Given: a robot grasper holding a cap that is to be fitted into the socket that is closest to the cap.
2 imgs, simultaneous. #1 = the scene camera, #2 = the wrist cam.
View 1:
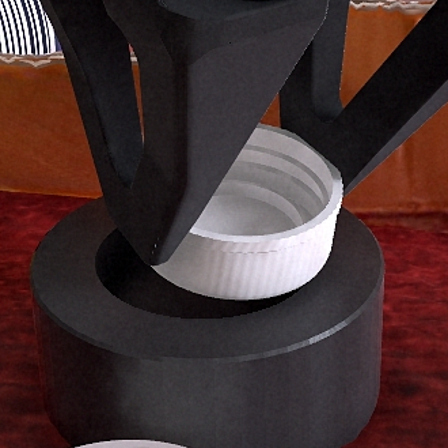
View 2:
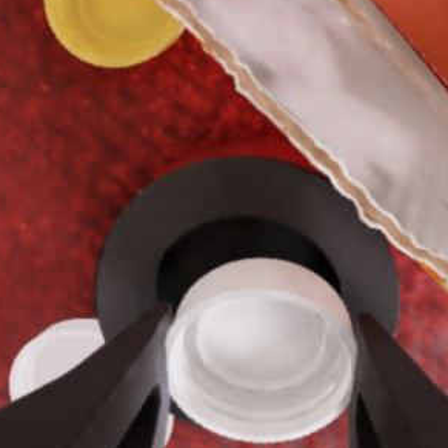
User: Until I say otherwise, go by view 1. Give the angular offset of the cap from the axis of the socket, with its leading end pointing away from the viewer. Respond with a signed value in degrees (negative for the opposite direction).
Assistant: 7
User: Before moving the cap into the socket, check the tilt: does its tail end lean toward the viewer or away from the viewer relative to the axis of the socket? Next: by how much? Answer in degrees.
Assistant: toward, 7°
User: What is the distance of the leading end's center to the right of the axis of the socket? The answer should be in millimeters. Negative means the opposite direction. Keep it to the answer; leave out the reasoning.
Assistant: 4.8
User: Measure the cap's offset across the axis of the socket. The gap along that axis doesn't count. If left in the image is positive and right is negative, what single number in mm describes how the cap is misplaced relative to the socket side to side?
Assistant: -4.8 mm
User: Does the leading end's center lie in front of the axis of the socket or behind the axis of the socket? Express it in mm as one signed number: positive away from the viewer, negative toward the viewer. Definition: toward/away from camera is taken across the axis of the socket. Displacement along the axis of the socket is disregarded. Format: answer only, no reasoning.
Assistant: -0.3
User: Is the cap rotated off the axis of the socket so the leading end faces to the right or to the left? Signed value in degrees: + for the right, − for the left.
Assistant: -5
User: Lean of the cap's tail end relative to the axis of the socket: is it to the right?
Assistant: yes
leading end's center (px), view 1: (232,242)
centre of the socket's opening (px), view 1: (205,256)
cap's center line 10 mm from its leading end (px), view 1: (236,195)
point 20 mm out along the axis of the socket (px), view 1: (201,153)
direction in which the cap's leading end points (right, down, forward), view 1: [-0.03, 0.81, 0.58]
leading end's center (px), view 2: (263,330)
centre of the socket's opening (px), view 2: (244,309)
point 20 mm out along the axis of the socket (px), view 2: (236,356)
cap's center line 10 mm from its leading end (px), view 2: (260,360)
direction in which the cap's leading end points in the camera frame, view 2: [0.02, -0.24, 0.97]
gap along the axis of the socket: 3.0 mm
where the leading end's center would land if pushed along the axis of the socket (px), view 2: (264,323)
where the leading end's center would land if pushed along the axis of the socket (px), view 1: (232,257)
